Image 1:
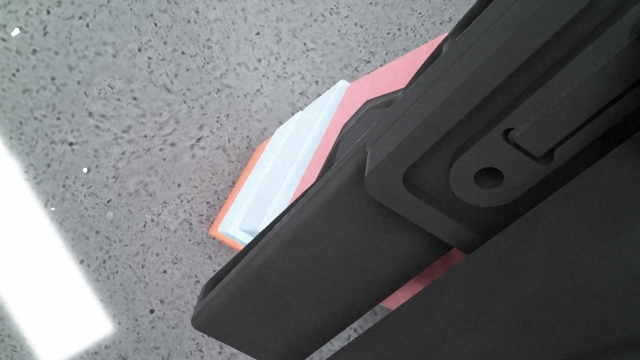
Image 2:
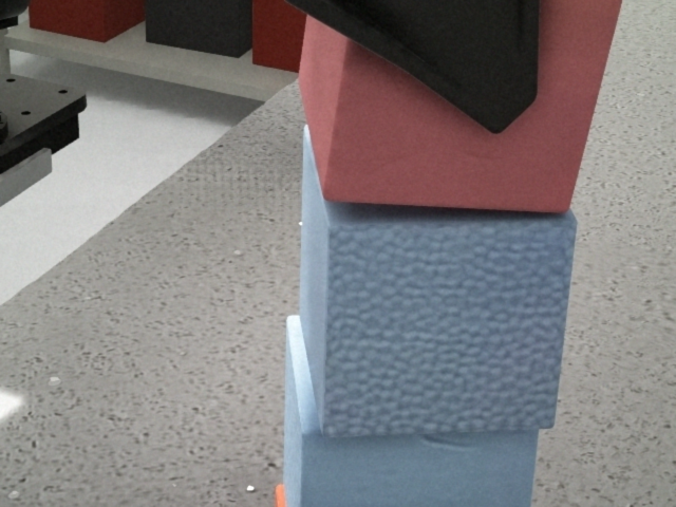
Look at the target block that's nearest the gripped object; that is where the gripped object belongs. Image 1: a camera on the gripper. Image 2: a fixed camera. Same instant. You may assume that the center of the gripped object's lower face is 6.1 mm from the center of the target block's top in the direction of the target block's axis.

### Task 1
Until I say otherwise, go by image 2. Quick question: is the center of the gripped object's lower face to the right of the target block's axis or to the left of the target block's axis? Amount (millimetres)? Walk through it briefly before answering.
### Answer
Leading end at (426, 145), target block at (433, 167)
Gap along the axis ≈ 6.1 mm
Pushed straight on, it lands at (425, 169)
Its miss has a component of 7.8 px to the left
Scale that way ≈ 4.31 px/mm
Offset = 7.8 / 4.31 = 1.8 mm
Answer: 1.8 mm left
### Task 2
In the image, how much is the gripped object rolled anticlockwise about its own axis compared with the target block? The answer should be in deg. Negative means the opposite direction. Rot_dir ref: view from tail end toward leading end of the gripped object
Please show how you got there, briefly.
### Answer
Across its leading end, its midline runs from (308, 138) to (541, 152)
Matched to the target block, that would run from (308, 137) to (542, 153)
So it's rolled about 1° anticlockwise
Answer: 1
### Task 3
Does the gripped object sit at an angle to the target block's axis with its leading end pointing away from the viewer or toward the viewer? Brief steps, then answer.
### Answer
If it were straight, the gripped object would be seen about 66° from end-on
It's seen about 61° from end-on
Its tail end leans 66 - 61 = 5° toward the viewer, so its leading end points away from the viewer
Answer: away
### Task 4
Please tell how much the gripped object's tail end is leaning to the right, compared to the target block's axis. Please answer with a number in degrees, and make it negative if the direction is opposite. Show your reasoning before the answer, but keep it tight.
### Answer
Leading end at (426, 145)
10 mm back along its center line: (434, 107)
If it were straight, that would be at (429, 105)
The difference has a component of 5.1 px to the right
At about 4.41 px/mm, that's 5.1 / 4.41 = 1.2 mm
Its tail end leans asin(1.2 / 10) = 7° that way, so its leading end points to the left
Answer: 7
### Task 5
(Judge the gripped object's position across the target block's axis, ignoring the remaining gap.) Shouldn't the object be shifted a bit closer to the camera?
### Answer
No
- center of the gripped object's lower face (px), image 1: (382, 203)
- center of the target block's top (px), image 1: (376, 197)
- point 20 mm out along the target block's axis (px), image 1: (398, 194)
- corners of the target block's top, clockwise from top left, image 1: (342, 76), (486, 166), (411, 317), (256, 230)
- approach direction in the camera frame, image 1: [-0.23, 0.06, 0.97]
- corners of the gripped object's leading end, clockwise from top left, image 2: (296, 81), (516, 95), (569, 215), (322, 203)
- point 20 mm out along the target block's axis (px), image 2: (438, 87)
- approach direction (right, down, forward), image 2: [-0.03, 0.89, 0.46]
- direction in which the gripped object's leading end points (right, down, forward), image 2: [-0.14, 0.83, 0.55]
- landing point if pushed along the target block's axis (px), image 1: (376, 204)
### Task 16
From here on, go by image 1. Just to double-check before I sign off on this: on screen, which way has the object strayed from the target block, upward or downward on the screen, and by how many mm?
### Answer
Downward, 2.3 mm
